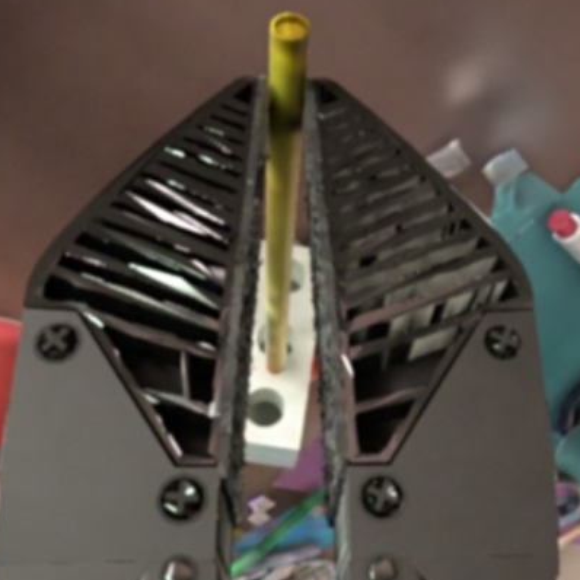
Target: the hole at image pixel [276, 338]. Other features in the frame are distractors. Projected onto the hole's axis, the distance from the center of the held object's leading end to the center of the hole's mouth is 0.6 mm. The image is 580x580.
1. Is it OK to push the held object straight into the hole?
No. Tilt the held object's tail end 7° to the near side, pivoting on its leading end. Shift the held object 8.2 mm to the far side. Then push it straight in.
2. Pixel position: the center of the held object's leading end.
(275, 365)
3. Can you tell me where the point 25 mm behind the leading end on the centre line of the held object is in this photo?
(277, 326)
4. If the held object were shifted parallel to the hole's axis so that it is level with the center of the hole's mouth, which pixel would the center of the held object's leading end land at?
(275, 366)
